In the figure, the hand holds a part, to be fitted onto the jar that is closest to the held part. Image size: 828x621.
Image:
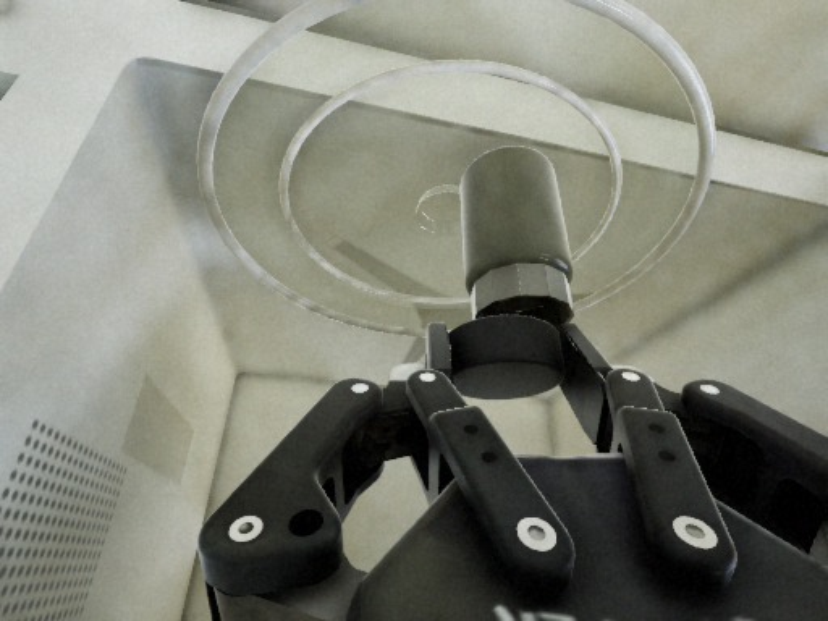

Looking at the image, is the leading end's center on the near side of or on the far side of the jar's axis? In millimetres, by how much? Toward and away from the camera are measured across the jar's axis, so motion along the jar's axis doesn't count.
1.8 mm to the far side
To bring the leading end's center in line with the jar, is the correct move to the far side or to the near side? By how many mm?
1.8 mm to the near side
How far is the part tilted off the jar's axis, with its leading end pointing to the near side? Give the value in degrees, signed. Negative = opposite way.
0.8
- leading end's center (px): [499, 339]
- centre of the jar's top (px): [522, 320]
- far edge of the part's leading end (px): [503, 360]
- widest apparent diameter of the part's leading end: 116 px
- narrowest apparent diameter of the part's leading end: 48 px
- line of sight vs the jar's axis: 62.5°
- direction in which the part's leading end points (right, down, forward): [0.01, -0.88, 0.48]
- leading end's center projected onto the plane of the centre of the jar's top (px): [498, 324]
